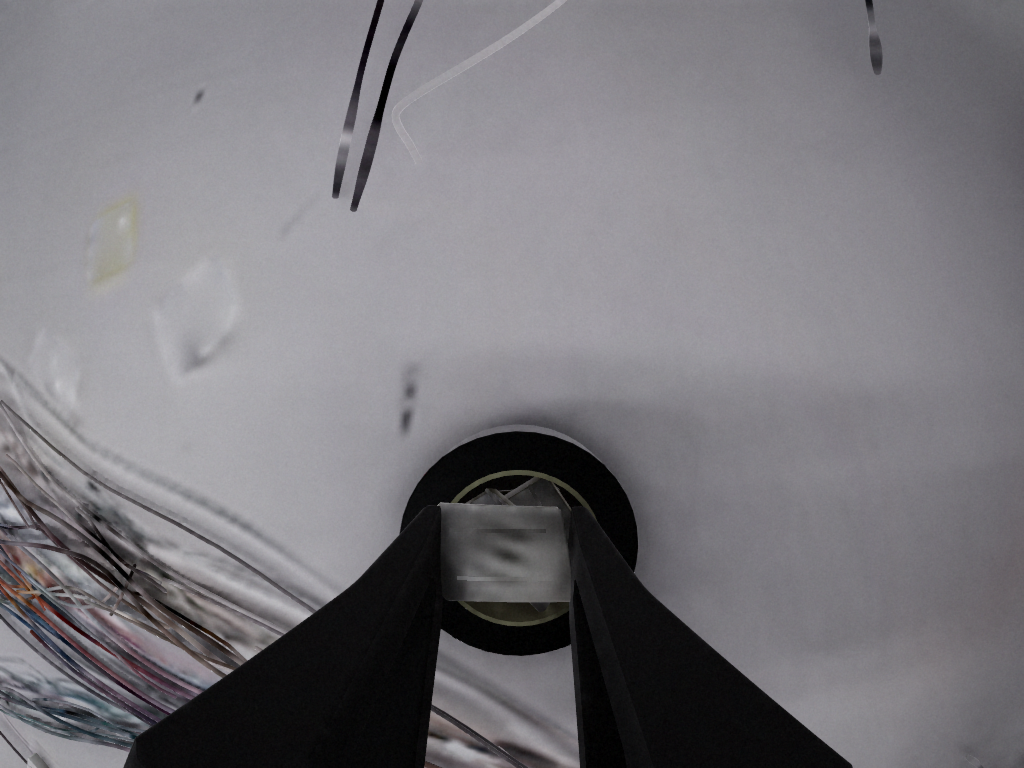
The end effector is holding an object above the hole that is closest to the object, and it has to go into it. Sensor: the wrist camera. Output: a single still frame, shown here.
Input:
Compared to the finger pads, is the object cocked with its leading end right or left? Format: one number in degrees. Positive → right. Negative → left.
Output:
0
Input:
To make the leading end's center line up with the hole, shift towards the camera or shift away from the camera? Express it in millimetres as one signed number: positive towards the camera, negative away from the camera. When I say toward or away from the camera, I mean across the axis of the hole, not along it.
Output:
-3
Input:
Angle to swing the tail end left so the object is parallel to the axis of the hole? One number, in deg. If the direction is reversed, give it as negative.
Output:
-1
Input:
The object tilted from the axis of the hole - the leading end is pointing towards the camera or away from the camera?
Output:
Away
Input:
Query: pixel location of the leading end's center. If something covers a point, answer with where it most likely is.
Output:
(507, 550)
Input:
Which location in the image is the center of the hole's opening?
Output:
(518, 552)
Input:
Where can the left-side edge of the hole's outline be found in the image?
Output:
(439, 547)
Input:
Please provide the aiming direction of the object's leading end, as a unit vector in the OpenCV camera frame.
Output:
[0.03, 0.23, 0.97]
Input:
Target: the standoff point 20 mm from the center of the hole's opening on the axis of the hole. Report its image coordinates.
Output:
(518, 583)
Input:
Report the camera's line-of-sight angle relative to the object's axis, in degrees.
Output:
5 deg
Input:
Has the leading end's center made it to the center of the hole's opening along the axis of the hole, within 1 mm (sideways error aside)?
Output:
No
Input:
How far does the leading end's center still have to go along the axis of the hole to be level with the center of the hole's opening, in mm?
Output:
8 mm
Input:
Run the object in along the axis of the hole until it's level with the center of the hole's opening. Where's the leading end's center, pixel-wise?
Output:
(507, 539)
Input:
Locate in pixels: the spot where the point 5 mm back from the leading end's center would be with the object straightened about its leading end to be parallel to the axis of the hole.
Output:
(506, 557)
